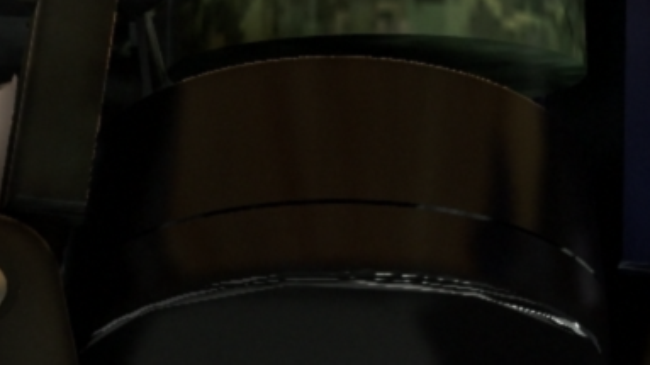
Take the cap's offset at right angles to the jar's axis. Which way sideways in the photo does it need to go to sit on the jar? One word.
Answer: right
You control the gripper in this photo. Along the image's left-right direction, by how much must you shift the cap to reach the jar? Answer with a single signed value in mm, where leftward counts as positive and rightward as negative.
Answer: -4.1 mm
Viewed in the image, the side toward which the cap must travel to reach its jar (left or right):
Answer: Right
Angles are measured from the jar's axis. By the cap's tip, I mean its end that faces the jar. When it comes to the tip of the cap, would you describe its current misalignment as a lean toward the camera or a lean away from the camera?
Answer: Away
